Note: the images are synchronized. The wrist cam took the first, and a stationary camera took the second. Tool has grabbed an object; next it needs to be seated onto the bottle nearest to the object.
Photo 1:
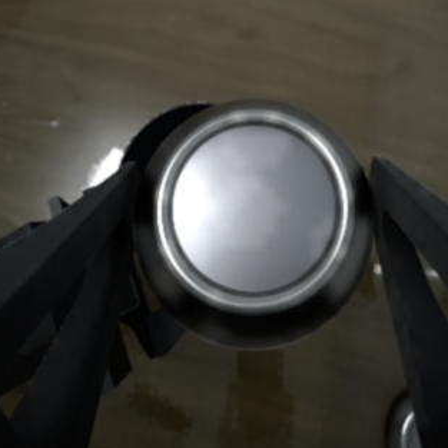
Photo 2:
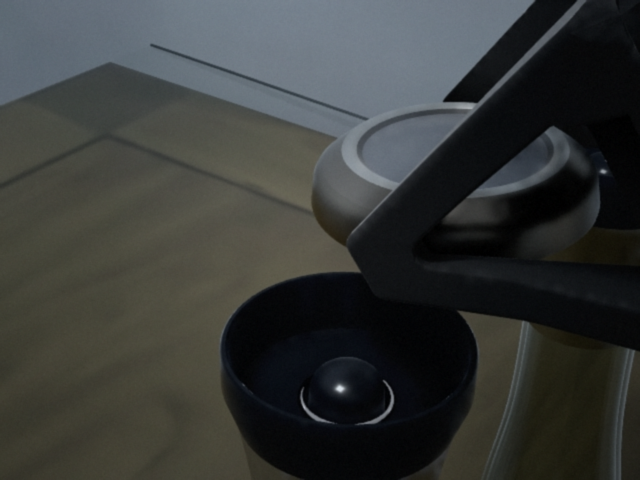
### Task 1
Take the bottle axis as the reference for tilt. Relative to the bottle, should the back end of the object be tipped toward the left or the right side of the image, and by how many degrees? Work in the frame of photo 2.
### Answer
Toward the right side, 4 degrees

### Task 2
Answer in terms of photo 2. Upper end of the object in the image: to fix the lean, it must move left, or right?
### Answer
right

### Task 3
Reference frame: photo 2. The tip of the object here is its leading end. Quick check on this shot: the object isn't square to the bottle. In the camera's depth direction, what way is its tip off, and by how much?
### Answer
Toward the camera, 2°

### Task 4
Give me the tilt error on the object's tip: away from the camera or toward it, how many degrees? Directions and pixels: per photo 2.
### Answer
Toward the camera, 2°

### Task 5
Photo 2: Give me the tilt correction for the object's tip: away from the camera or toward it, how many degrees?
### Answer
Away from the camera, 2°

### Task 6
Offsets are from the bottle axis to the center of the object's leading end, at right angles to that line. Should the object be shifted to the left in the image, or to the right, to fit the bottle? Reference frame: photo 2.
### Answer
It should be shifted to the left.

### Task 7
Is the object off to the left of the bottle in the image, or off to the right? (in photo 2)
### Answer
It's off to the right.

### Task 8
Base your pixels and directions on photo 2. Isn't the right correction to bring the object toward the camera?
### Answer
Yes

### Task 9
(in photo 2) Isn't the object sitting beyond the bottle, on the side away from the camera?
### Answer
Yes

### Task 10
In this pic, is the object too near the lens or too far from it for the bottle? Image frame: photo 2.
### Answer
Too far
